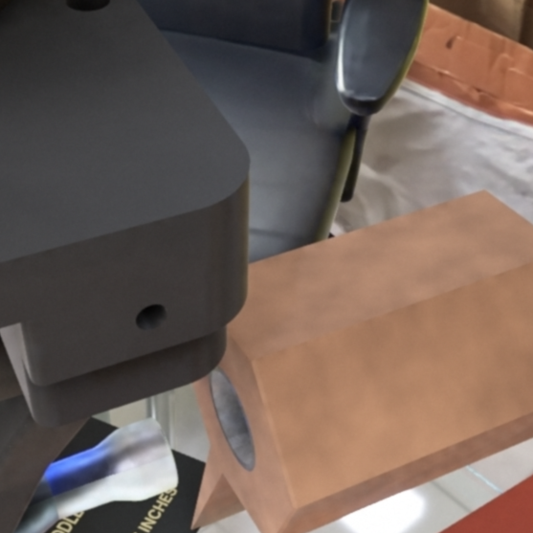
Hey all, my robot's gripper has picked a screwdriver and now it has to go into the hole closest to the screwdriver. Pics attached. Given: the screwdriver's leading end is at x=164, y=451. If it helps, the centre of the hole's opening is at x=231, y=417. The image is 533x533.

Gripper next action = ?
Shift the screwdriver 1.5 mm toward the top of the picture. Then slide it straight in.
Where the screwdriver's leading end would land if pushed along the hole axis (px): x=232, y=426
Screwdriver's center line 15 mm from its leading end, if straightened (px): x=78, y=483
